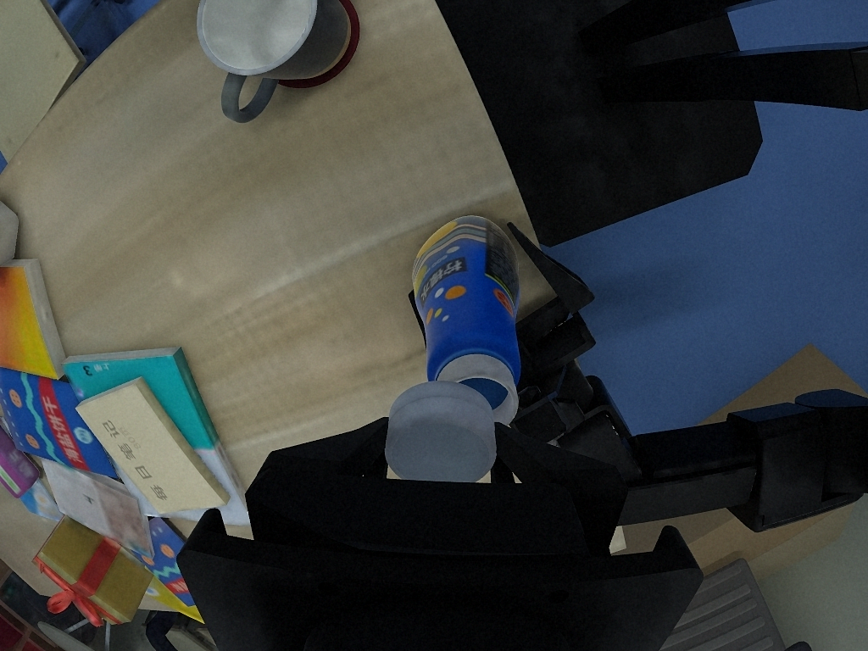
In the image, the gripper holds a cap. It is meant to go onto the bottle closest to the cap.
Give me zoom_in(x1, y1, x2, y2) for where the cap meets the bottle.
zoom_in(340, 300, 590, 550)
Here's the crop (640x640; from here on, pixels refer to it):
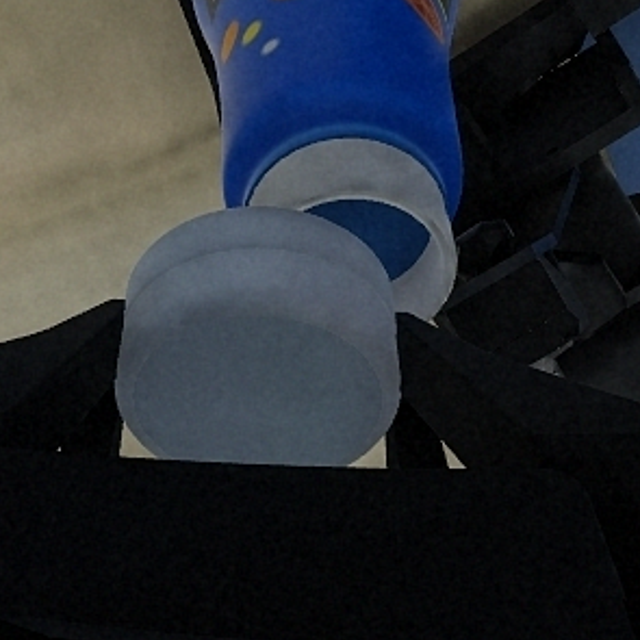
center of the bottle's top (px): (350, 276)
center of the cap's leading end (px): (259, 308)
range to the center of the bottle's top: 18.8 cm
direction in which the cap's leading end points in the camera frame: [0.03, -0.51, 0.86]
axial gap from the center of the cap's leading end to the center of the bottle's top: 11 mm
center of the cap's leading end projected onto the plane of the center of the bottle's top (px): (260, 265)
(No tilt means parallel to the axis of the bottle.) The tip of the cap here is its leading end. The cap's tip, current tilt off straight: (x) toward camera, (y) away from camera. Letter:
x
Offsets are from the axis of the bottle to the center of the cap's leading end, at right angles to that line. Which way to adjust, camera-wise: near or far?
Far.
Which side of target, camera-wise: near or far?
Near.
